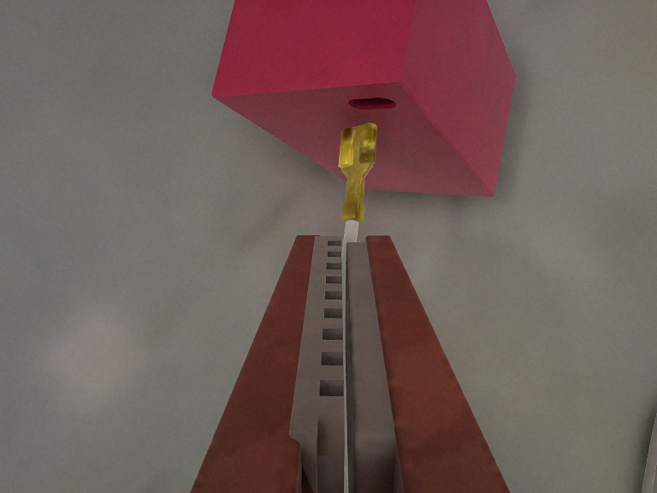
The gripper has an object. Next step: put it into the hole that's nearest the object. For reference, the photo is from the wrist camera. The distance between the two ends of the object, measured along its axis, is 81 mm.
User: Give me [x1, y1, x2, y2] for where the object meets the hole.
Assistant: [250, 60, 450, 260]
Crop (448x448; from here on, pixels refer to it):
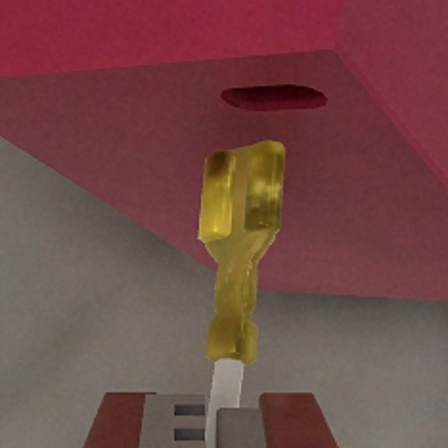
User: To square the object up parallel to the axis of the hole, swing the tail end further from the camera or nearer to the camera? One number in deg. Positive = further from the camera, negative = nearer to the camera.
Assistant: 8
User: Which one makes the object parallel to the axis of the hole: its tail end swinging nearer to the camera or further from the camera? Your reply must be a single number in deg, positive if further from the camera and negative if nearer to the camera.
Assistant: 8
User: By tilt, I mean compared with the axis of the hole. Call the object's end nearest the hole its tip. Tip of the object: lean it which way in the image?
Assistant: Right
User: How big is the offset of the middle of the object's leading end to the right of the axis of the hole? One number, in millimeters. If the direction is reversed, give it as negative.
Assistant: -1.4
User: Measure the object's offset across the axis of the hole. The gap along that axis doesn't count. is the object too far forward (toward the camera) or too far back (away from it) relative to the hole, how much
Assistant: too far back, 6.6 mm
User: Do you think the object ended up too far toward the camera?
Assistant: No
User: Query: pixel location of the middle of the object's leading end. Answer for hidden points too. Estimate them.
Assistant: (244, 146)
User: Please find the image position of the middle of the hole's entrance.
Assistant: (273, 98)
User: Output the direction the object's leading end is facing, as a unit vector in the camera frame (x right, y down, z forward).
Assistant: [0.05, -0.97, 0.24]
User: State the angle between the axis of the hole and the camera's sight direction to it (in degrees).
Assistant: 66 degrees
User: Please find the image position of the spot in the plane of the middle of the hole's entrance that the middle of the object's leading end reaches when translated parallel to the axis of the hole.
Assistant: (248, 128)
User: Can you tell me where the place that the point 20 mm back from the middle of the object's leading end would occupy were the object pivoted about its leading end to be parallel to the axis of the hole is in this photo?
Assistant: (193, 384)
